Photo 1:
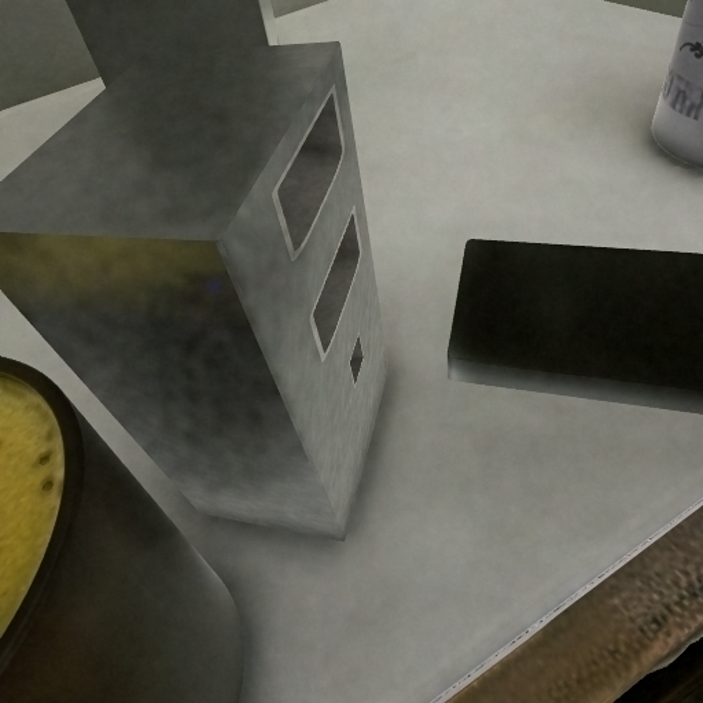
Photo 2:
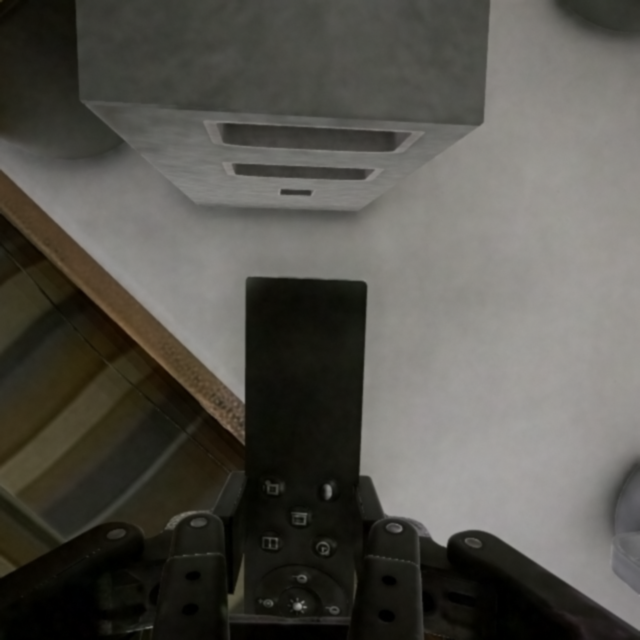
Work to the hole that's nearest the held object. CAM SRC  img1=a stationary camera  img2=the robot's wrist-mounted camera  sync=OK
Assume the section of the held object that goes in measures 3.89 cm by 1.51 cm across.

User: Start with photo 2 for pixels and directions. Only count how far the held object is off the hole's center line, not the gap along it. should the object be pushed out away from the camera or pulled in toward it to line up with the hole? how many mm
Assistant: pulled in toward the camera, 10.7 mm

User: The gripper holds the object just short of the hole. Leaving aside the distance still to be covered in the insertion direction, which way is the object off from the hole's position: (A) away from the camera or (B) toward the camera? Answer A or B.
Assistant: A

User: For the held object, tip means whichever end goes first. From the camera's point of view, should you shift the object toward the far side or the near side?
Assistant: The near side

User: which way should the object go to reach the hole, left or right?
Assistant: left

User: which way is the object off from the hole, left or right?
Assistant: right

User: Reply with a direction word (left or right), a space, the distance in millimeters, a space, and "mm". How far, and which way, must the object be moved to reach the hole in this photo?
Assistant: left 2.3 mm

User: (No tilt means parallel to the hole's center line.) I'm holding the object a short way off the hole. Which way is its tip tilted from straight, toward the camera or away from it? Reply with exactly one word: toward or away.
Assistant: toward

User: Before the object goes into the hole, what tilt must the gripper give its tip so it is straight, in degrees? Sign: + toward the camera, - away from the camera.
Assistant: -2°
